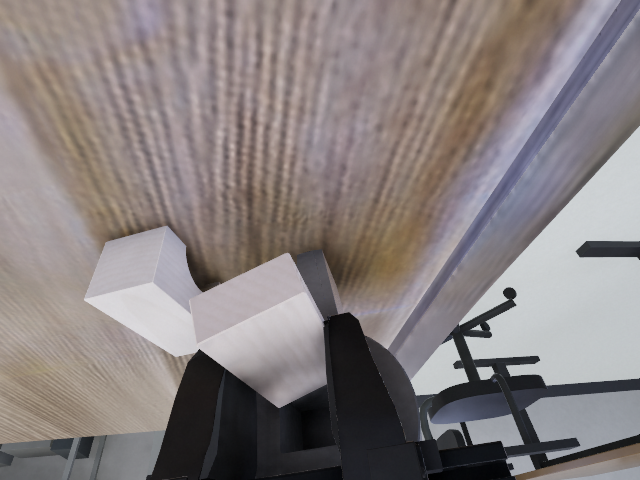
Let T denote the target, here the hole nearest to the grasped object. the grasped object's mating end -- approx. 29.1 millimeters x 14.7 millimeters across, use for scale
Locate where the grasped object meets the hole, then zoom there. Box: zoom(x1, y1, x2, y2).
zoom(170, 210, 440, 480)
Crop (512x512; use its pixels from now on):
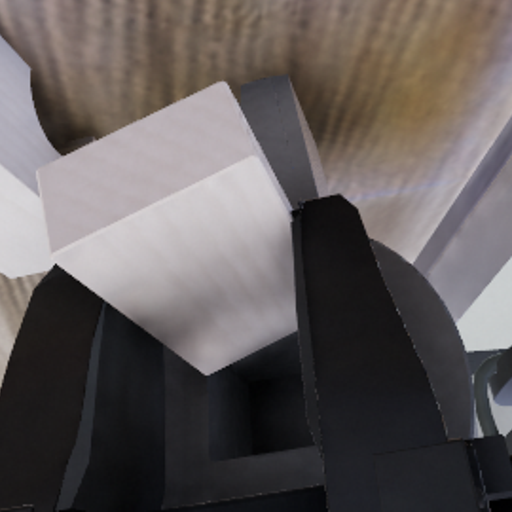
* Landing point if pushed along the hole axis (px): (263, 311)
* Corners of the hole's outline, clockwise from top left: (206, 347), (374, 316), (396, 432), (209, 462)
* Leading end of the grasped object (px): (261, 308)
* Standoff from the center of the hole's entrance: 2.0 mm
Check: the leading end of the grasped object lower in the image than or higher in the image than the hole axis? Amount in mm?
14.3 mm higher
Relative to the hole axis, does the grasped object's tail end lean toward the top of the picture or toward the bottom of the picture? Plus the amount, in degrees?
0 degrees
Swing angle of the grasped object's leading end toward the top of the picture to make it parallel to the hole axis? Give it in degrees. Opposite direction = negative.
0
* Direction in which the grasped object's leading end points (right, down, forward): [0.24, 0.61, 0.76]
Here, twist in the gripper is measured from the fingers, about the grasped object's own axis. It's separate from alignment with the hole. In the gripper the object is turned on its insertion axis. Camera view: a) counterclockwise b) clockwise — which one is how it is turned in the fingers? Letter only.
a
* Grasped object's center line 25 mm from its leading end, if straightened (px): (222, 262)
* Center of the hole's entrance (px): (295, 387)
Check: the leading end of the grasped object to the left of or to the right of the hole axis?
Left
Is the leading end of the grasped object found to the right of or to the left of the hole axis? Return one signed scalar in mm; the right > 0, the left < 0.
-6.4
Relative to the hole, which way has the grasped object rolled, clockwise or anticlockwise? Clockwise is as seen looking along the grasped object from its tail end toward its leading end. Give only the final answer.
Anticlockwise
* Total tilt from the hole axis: 0 degrees
